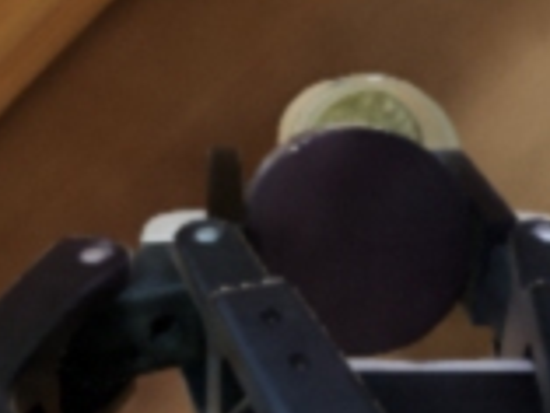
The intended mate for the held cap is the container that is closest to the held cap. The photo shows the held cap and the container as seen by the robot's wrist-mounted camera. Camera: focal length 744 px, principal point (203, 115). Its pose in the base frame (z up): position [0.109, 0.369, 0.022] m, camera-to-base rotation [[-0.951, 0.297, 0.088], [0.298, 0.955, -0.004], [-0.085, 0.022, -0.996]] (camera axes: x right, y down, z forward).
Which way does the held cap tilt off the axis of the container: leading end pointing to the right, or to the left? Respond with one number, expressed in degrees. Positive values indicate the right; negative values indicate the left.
-4.5
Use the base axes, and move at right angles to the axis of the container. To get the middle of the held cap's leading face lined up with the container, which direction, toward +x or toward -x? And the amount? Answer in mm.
12.7 mm -x
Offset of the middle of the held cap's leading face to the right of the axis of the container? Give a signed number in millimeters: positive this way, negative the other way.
-9.6
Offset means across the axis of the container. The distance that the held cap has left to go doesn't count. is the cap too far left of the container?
yes
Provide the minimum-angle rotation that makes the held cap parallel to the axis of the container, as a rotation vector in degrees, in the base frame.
[3, 4, 0]
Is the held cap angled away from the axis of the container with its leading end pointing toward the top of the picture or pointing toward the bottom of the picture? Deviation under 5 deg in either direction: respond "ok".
ok
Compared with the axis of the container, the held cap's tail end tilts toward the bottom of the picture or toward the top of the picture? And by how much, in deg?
1.6 deg down
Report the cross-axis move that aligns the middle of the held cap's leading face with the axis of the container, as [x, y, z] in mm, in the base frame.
[-12.7, -8.6, 0.0]
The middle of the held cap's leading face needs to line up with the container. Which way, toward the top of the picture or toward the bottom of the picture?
Up
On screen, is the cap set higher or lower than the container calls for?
lower
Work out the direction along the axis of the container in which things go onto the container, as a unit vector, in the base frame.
[0.00, 0.00, -1.00]
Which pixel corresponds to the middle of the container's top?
(376, 161)
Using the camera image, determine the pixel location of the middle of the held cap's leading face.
(346, 230)
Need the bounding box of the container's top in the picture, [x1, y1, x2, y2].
[293, 79, 461, 243]
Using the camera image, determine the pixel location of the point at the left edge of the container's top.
(293, 161)
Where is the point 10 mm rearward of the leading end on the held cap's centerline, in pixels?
(355, 241)
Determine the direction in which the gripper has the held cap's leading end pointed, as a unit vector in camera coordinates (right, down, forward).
[0.01, -0.05, 1.00]
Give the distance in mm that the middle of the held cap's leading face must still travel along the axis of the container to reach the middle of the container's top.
Unclear when looking along the axis: probably 22 to 41 mm. A look from the side would settle it.
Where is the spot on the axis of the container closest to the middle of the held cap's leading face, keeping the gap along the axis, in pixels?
(394, 172)
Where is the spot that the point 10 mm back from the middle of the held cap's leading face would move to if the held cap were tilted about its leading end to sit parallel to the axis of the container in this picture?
(351, 240)
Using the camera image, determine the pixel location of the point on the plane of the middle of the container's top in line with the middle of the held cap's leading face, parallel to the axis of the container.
(334, 212)
